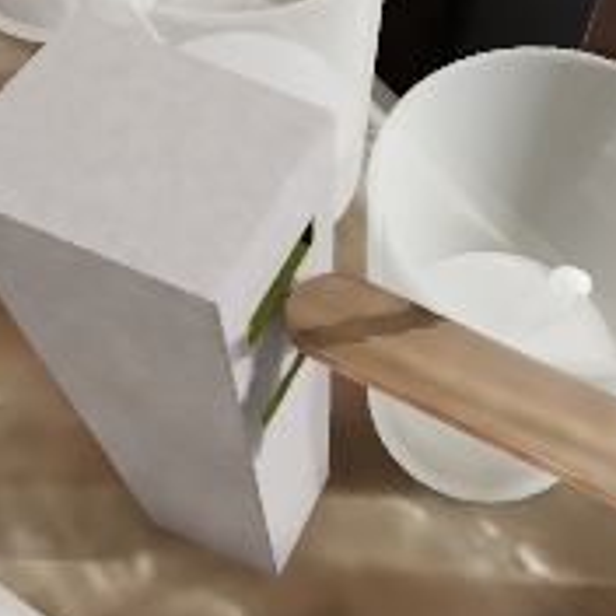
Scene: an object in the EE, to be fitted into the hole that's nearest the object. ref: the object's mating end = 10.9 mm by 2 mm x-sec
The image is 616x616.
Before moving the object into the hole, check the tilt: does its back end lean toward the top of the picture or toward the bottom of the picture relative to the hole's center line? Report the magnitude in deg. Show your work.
Leading end at (290, 294)
30 mm back along its center line: (557, 422)
If it were straight, that would be at (562, 407)
The difference has a component of 15.4 px toward the bottom of the picture
At about 10.12 px/mm, that's 15.4 / 10.12 = 1.5 mm
Its back end leans asin(1.5 / 30) = 3° that way, so its leading end points toward the top of the picture
So: Down, 3°

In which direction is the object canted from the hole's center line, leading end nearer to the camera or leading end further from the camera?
Further

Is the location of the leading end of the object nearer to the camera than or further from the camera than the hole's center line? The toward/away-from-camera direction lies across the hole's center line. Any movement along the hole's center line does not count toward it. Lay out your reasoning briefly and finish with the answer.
Leading end at (290, 294), hole at (283, 279)
Gap along the axis ≈ 0.7 mm
Pushed straight in, it lands at (284, 292)
Its miss has a component of 6.3 px further from the camera
Scale that way ≈ 2.74 px/mm
Offset = 6.3 / 2.74 = 2.3 mm
So: Further

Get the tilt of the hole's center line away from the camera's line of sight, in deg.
74°

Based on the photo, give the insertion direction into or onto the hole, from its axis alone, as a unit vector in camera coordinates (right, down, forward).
[-0.92, -0.38, 0.05]

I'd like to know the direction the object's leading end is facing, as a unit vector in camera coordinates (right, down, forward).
[-0.89, -0.43, 0.14]
